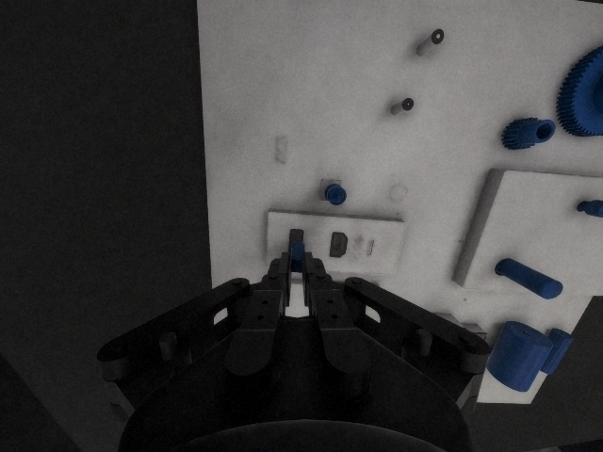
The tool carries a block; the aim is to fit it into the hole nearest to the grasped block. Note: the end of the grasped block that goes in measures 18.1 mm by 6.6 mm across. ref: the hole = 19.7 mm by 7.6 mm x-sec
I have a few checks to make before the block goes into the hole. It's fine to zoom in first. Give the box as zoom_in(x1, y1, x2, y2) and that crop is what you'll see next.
zoom_in(250, 200, 350, 300)
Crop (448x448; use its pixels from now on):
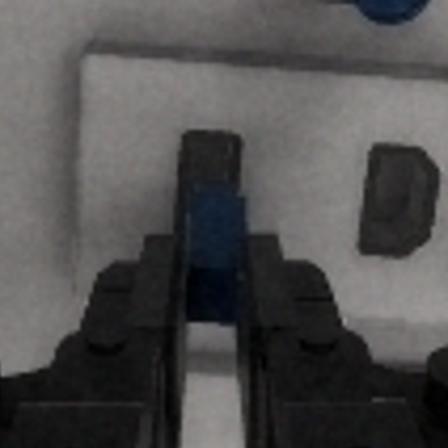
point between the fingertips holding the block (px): [211, 304]
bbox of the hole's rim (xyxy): [184, 140, 231, 238]
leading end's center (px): [210, 225]
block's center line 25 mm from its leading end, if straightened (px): [211, 289]
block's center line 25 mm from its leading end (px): [213, 289]
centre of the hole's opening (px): [207, 190]
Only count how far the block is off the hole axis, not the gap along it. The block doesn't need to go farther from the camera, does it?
No, it doesn't.
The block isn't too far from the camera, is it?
Yes, it is.
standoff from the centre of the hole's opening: 9.2 mm
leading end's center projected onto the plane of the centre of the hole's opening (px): [209, 205]
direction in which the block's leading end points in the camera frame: [-0.05, -0.30, 0.95]
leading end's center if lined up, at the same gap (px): [207, 209]
